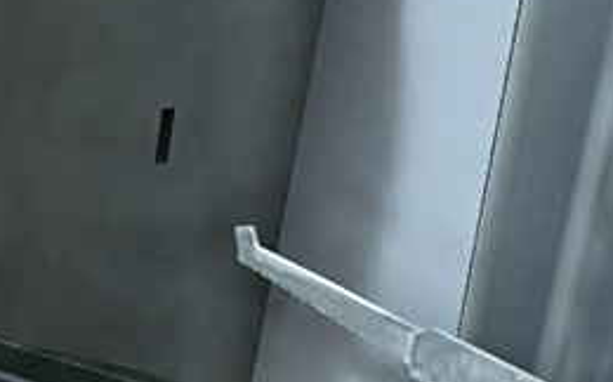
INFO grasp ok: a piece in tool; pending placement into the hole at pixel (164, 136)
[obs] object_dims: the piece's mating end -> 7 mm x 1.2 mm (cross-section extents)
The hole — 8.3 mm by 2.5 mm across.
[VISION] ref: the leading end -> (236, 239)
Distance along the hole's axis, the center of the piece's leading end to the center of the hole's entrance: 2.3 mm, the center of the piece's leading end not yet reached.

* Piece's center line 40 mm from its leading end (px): (443, 347)
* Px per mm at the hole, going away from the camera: 4.9
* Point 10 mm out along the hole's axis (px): (219, 166)
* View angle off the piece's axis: 56°
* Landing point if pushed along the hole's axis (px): (224, 232)

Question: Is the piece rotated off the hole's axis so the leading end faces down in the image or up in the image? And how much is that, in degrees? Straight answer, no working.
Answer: Down, 2°

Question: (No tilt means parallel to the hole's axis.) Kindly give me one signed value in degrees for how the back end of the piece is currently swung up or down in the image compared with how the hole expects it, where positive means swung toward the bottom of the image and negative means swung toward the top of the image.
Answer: -2°

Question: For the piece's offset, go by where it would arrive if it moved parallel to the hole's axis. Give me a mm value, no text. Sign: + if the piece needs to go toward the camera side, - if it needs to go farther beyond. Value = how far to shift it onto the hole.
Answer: 22.4

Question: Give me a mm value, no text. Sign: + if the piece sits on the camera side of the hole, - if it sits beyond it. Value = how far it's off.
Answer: -22.4

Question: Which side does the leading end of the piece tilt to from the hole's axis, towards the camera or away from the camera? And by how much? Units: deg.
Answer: Towards, 1°
